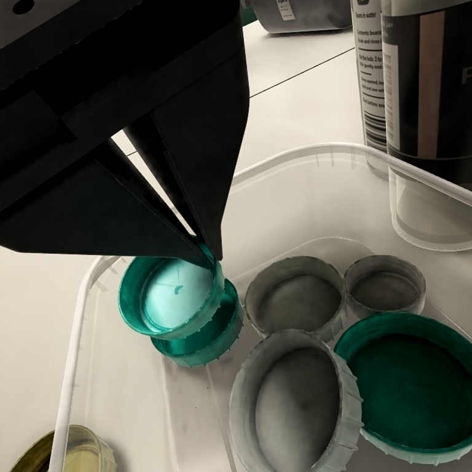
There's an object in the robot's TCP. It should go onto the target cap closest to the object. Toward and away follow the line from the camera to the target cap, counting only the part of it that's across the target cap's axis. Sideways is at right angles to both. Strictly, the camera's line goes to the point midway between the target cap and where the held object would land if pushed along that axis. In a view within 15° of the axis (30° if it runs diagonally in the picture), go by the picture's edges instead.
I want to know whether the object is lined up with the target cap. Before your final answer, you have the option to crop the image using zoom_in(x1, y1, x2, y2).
zoom_in(120, 220, 280, 380)
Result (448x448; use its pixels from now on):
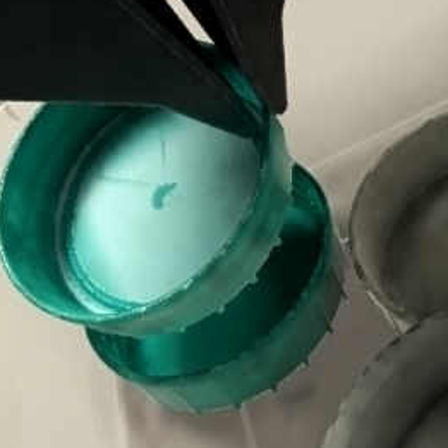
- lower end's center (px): [168, 200]
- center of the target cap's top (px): [204, 253]
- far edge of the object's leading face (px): [106, 118]
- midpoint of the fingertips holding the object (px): [241, 92]
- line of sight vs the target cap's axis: 46°
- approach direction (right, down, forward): [0.33, 0.74, 0.59]
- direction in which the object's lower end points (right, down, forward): [0.30, 0.52, 0.80]
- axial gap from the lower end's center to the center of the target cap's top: 0.0126 m
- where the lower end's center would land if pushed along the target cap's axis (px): [203, 252]

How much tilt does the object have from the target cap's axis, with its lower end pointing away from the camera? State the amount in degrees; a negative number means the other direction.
15

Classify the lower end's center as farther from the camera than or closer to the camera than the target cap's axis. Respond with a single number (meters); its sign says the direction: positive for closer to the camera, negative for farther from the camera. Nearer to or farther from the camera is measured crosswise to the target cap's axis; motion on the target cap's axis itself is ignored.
-0.0002
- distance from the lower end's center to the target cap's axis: 0.0002 m
